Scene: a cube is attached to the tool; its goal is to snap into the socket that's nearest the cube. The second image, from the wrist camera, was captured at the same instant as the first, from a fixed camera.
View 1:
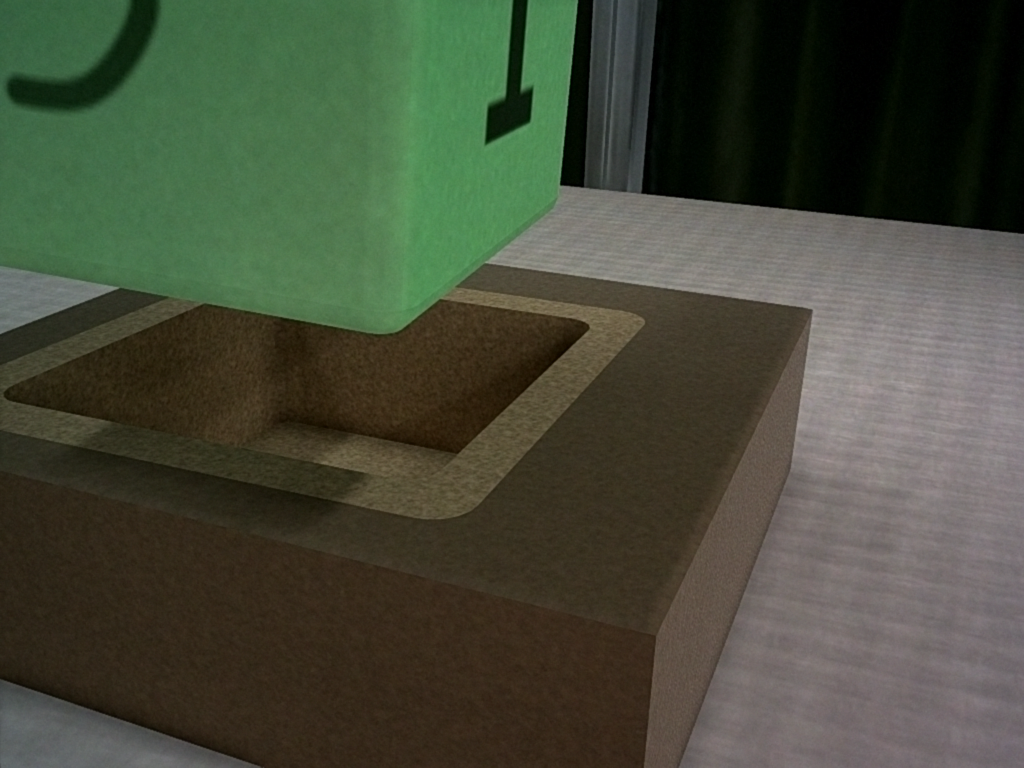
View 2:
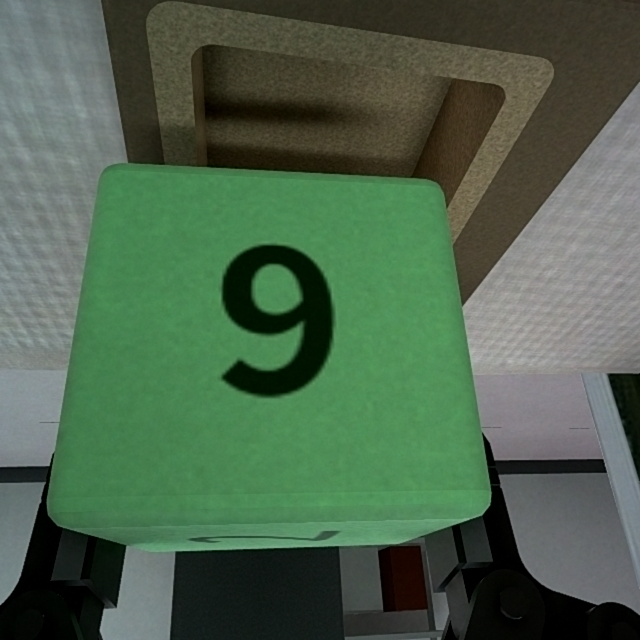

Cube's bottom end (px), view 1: [275, 231]
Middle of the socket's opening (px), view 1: [325, 355]
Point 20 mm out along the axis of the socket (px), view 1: [321, 245]
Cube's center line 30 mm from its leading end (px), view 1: [274, 28]
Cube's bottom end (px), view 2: [276, 252]
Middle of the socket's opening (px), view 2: [332, 176]
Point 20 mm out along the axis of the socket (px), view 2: [337, 232]
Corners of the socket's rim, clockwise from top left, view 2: [191, 42], [520, 81], [419, 258], [196, 245]
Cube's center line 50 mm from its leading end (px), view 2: [276, 440]
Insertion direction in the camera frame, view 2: [-0.05, -0.88, 0.47]
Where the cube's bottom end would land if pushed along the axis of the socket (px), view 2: [274, 176]
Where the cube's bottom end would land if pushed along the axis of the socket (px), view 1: [284, 389]
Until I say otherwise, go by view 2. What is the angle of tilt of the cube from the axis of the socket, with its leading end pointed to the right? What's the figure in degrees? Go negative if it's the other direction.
0.8
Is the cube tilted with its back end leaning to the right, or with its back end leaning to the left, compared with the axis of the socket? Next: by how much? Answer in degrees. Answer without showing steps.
Left, 0.8°
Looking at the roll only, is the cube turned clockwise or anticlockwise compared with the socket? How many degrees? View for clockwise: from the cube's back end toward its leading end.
Anticlockwise, 4.3°
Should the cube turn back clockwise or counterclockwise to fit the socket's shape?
clockwise
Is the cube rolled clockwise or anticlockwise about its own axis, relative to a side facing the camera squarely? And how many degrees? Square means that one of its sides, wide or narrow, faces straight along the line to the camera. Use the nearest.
Clockwise, 1.9°
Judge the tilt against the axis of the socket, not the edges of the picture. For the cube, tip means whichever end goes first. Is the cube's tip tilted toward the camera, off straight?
Yes.
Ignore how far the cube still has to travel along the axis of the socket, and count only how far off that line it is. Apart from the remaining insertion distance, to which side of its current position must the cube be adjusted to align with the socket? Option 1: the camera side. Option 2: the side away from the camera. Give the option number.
2
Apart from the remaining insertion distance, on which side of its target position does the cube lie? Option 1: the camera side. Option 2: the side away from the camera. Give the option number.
1
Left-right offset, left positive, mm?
16.7 mm
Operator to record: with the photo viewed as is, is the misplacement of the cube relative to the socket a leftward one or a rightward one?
Leftward
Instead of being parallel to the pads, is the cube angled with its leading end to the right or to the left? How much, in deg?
Right, 0.1°
